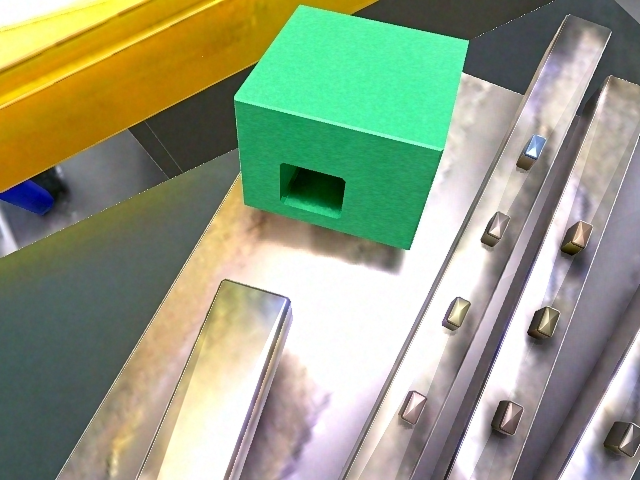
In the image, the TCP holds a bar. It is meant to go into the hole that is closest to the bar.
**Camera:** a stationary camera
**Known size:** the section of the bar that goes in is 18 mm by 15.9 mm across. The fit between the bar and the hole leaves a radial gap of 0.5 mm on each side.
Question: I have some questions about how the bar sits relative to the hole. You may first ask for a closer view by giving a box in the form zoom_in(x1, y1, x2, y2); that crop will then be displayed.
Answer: zoom_in(70, 90, 460, 480)
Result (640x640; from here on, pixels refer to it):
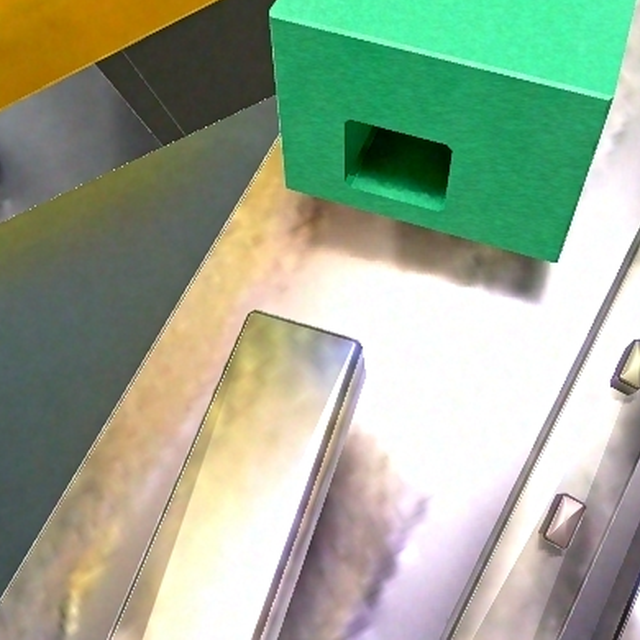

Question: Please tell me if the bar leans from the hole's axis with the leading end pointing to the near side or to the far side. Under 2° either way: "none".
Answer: Near side

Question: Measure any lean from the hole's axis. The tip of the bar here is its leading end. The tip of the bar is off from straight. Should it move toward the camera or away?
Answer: away
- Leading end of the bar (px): [311, 340]
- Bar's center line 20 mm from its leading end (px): [263, 466]
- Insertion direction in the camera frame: [0.30, -0.74, 0.60]

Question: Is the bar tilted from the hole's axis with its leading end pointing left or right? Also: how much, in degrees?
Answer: 3° left

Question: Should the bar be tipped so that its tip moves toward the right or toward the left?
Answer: Its tip should move toward the right.

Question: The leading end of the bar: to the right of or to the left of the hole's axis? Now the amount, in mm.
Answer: 0.8 mm left
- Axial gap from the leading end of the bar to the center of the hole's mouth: 34.8 mm
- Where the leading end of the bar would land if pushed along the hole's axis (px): [383, 184]

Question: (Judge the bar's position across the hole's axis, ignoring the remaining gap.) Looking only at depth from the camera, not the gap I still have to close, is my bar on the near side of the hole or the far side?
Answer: It's on the far side.

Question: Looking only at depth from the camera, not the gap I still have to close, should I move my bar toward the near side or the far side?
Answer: Toward the near side.

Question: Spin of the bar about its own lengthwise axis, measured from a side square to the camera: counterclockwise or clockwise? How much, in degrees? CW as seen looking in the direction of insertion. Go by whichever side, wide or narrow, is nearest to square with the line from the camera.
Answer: 13° counterclockwise
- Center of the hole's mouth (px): [395, 167]
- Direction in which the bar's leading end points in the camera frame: [0.29, -0.85, 0.44]
